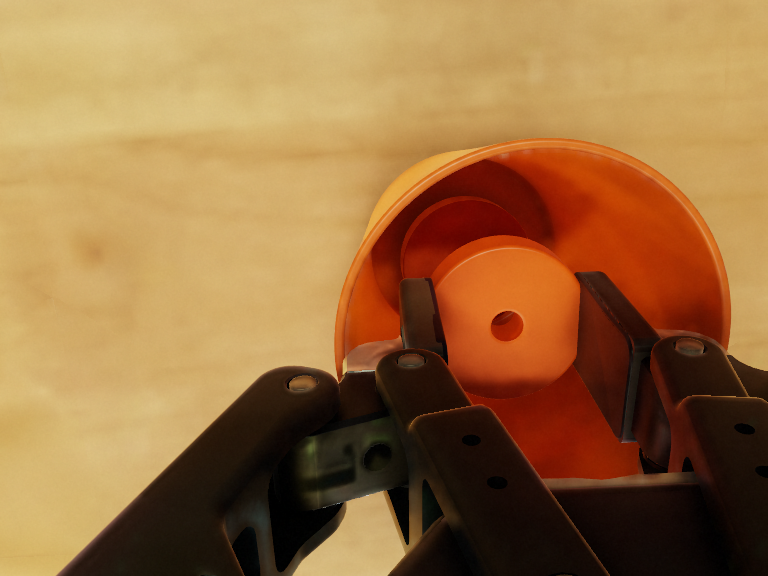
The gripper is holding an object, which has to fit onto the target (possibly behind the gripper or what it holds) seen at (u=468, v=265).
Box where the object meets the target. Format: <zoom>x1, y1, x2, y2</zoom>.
<zoom>410, 90, 750, 430</zoom>
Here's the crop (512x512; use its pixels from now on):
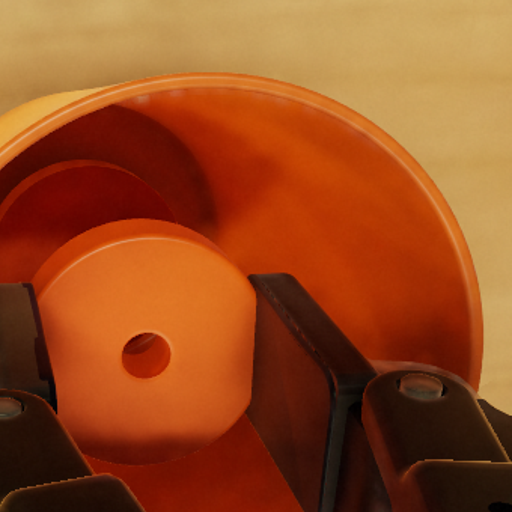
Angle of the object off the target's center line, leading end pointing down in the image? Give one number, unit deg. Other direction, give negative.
-3
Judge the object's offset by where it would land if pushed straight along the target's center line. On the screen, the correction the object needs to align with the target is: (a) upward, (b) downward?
(a) upward
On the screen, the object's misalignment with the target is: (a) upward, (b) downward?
(b) downward
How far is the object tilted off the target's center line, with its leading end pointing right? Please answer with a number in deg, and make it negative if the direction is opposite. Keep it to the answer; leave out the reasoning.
2
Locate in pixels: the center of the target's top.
(87, 264)
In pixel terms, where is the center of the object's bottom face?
(132, 331)
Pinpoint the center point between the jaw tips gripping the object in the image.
(135, 333)
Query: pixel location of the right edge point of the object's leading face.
(250, 330)
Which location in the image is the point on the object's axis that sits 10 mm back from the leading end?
(145, 355)
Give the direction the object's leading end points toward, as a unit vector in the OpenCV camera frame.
[-0.04, -0.32, 0.95]
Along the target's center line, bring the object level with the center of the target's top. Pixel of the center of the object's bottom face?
(90, 273)
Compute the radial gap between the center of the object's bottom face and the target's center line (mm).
2 mm
